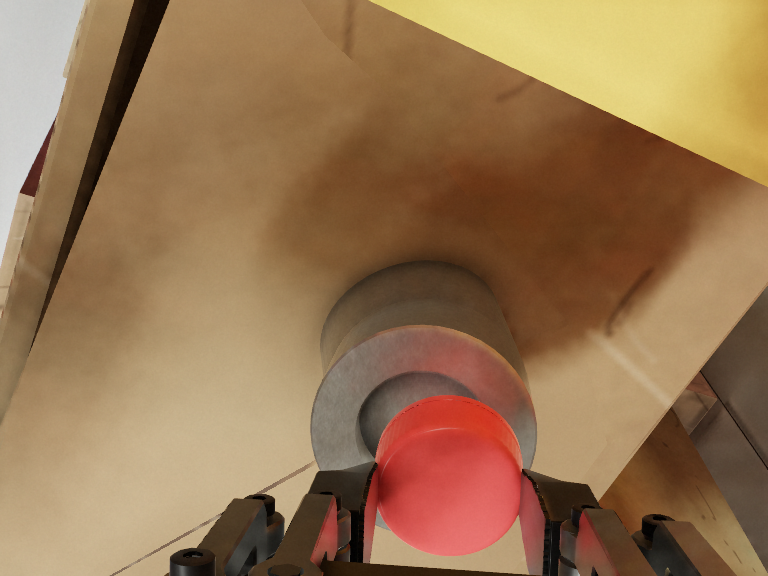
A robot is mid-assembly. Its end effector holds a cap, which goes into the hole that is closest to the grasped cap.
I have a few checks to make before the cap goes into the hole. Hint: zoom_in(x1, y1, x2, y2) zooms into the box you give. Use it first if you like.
zoom_in(260, 210, 620, 570)
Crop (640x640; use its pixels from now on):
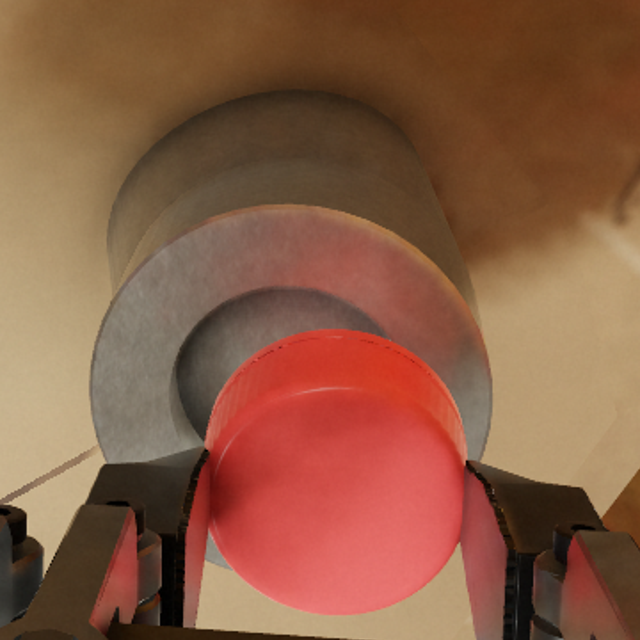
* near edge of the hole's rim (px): [297, 285]
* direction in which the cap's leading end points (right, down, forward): [0.08, -0.28, 0.96]
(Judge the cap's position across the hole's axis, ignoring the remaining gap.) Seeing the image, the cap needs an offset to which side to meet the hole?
The left
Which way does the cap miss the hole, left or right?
right
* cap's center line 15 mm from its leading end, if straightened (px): [333, 491]
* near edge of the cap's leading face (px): [345, 328]
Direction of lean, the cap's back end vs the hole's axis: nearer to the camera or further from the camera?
further
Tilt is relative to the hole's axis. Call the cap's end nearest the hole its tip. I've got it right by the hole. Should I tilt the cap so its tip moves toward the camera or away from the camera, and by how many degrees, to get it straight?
Tip away from the camera, 3°
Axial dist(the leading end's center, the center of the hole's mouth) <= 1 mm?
no
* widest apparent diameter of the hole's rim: 241 px
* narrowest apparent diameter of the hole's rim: 222 px
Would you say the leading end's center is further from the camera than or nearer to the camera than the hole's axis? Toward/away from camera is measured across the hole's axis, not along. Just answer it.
nearer
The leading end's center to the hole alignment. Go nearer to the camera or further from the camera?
further
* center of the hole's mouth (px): [288, 399]
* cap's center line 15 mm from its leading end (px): [334, 495]
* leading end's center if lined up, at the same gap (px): [279, 475]
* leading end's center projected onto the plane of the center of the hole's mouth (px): [338, 373]
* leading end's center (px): [335, 446]
